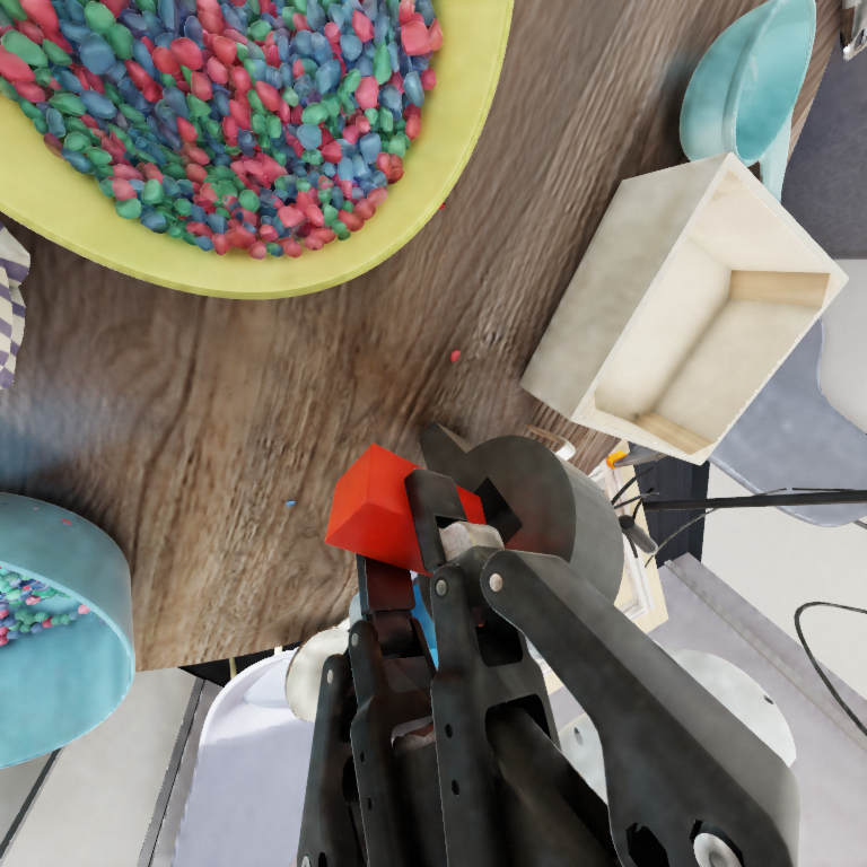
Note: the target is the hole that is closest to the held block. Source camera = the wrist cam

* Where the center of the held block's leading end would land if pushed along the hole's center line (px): [467, 539]
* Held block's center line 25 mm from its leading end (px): [421, 520]
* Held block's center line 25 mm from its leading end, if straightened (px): [422, 521]

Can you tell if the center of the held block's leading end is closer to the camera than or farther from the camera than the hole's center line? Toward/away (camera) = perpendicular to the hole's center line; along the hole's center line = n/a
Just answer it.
Farther
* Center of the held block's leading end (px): [464, 538]
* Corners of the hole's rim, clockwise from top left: [487, 476], [523, 525], [469, 584], [444, 526]

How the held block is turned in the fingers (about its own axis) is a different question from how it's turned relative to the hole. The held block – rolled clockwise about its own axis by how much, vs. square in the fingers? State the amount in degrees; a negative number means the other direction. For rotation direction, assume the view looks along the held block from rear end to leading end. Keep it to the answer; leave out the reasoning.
0

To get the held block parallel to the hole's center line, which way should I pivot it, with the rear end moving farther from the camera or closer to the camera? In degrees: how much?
1° closer
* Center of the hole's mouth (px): [479, 526]
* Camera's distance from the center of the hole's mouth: 15.7 cm

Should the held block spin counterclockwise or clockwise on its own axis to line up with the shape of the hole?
Counterclockwise

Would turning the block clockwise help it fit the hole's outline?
No.
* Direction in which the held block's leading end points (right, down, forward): [0.77, 0.45, 0.46]
